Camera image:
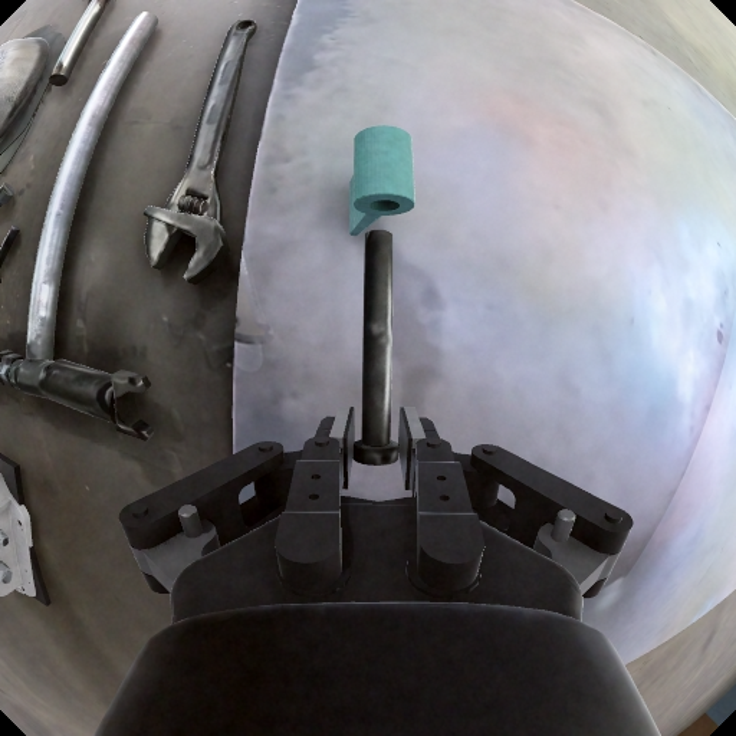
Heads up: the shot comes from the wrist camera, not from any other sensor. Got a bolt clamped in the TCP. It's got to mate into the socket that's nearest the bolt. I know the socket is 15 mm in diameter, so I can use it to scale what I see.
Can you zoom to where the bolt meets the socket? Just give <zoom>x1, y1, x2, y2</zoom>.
<zoom>280, 170, 460, 350</zoom>
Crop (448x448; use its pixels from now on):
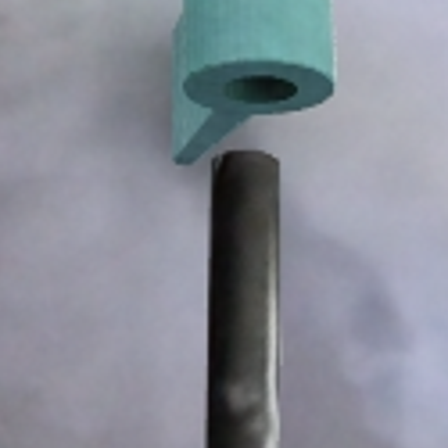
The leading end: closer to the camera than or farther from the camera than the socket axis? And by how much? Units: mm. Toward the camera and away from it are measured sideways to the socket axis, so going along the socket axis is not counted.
2 mm closer
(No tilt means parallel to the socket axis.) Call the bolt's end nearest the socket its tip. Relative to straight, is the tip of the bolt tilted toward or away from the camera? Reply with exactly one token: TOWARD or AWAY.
AWAY
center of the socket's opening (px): (259, 90)
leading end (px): (245, 160)
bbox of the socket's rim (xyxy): [220, 76, 297, 103]
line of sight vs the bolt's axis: 69.3 deg
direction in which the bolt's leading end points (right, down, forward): [0.01, -1.00, -0.03]
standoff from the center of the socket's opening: 15 mm
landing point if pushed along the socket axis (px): (244, 86)
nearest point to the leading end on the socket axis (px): (260, 163)
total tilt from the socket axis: 4.1 deg
